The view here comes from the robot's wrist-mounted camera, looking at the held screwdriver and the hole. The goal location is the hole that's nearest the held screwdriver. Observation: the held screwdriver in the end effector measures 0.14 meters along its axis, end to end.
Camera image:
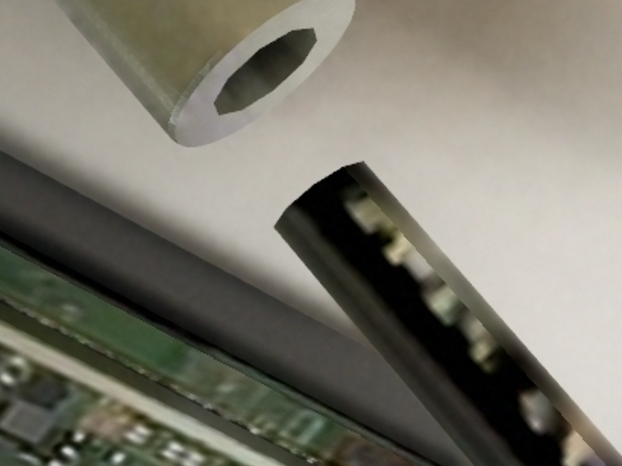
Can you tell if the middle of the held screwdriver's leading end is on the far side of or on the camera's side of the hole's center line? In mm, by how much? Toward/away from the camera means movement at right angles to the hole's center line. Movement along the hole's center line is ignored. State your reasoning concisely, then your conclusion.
Leading end at [319, 194], hole at [267, 70]
Gap along the axis ≈ 10.9 mm
Pushed straight in, it lands at [241, 103]
Its miss has a component of 8.7 px away from the camera
Scale that way ≈ 3.46 px/mm
Offset = 8.7 / 3.46 = 2.5 mm
Answer: 2.5 mm to the far side
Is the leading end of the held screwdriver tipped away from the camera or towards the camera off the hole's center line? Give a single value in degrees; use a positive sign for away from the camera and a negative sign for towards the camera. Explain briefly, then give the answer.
If it were straight, the held screwdriver would be seen about 78° from end-on
It's seen about 79° from end-on
Its rear end leans 79 - 78 = 1° away from the camera, so its leading end points towards the camera
Answer: -1
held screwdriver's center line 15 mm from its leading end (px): [429, 322]
